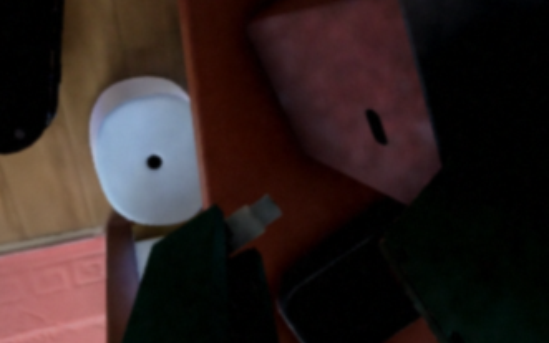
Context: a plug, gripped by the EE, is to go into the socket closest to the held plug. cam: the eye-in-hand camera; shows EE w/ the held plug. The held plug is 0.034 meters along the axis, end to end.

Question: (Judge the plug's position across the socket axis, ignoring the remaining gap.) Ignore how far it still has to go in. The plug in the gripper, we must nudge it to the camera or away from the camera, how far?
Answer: To the camera, 4.5 mm.

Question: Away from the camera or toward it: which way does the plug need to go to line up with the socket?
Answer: toward

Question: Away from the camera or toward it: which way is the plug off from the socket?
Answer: away

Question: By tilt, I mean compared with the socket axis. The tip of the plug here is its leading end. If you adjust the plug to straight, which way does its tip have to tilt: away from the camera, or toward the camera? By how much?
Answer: Away from the camera, 13.0 degrees

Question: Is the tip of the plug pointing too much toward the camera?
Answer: Yes

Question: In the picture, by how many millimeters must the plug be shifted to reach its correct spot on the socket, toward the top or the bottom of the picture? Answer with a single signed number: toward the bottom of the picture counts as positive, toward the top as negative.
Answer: -1.7 mm
